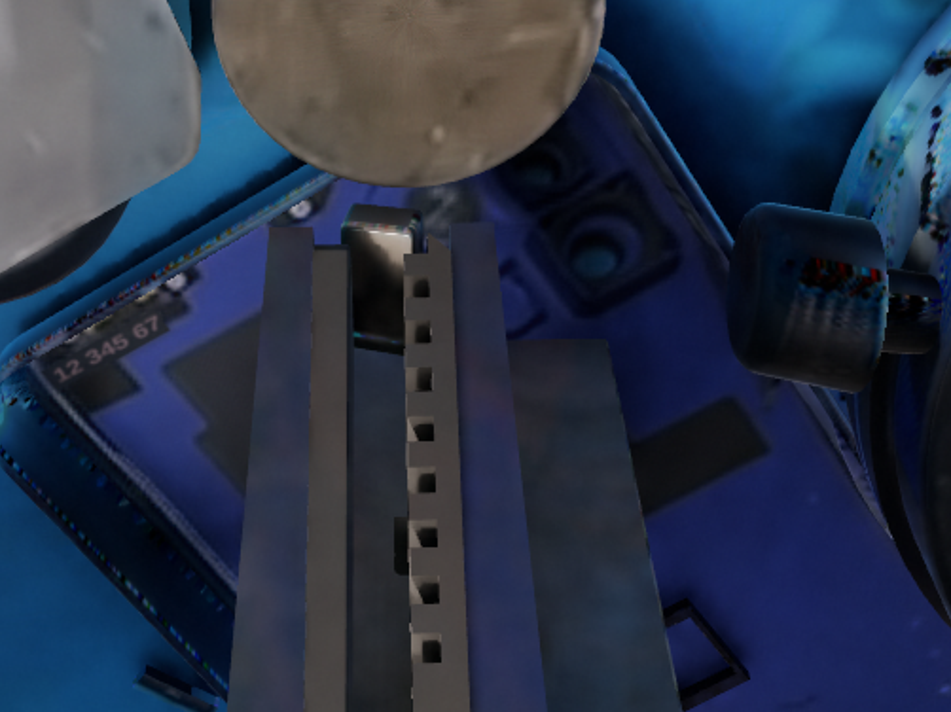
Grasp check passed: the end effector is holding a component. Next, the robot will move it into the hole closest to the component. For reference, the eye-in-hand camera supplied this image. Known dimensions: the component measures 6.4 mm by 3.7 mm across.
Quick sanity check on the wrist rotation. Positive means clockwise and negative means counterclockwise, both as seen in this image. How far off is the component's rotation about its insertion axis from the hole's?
13°
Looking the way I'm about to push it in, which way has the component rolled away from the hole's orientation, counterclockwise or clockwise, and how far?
Clockwise, 13°.
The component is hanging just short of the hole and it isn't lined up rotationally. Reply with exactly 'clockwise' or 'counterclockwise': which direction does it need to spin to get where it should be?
counterclockwise
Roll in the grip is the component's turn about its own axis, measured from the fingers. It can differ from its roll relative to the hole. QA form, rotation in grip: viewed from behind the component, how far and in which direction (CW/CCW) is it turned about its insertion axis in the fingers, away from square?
13° CW
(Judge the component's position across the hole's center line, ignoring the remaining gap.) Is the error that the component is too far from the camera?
No
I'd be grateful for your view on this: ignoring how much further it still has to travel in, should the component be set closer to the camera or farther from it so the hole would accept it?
farther
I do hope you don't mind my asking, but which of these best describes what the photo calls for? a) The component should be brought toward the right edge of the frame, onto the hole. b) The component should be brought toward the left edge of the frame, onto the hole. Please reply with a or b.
a
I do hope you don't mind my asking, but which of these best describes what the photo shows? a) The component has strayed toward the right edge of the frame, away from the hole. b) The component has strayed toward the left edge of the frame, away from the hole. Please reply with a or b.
b
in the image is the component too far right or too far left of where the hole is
too far left
